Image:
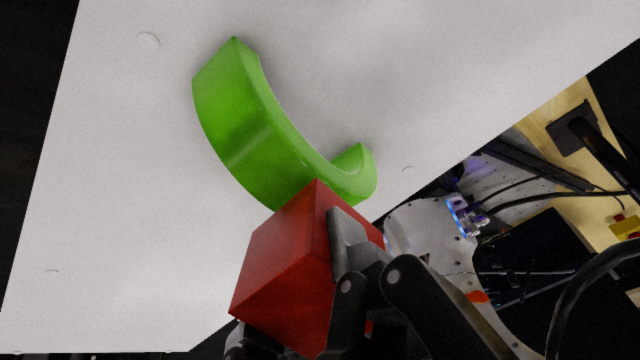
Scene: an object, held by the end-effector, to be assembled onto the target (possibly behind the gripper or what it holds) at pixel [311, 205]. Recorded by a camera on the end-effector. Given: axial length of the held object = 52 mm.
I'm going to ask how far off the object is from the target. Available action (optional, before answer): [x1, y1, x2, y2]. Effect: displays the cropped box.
[180, 120, 410, 350]
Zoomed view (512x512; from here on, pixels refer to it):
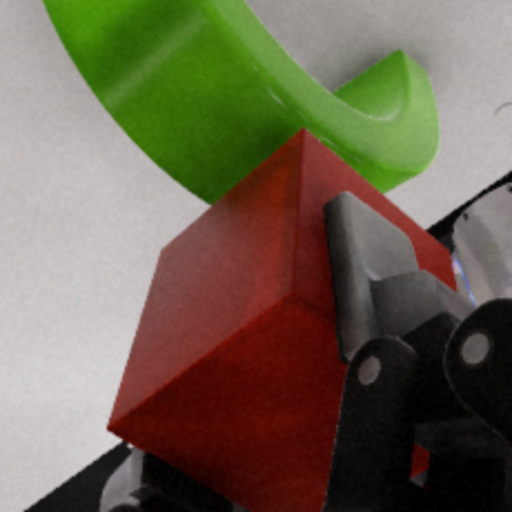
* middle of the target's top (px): (292, 189)
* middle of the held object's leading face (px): (305, 249)
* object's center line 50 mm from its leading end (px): (298, 427)
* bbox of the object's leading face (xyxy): [160, 125, 451, 350]
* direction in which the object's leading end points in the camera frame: [0.02, -0.53, 0.85]
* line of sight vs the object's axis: 41 deg
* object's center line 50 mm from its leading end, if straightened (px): (344, 464)
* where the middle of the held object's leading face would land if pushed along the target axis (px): (293, 184)

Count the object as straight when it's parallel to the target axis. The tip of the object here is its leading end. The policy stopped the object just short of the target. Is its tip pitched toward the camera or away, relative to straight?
Its tip is pitched away from the camera.

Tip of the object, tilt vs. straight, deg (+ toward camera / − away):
-21°

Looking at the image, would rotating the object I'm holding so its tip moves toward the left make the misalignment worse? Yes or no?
No

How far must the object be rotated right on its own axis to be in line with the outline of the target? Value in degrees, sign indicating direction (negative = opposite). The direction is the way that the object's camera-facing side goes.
4

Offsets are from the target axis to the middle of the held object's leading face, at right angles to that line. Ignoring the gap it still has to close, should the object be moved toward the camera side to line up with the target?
No

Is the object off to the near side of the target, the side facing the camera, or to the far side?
near
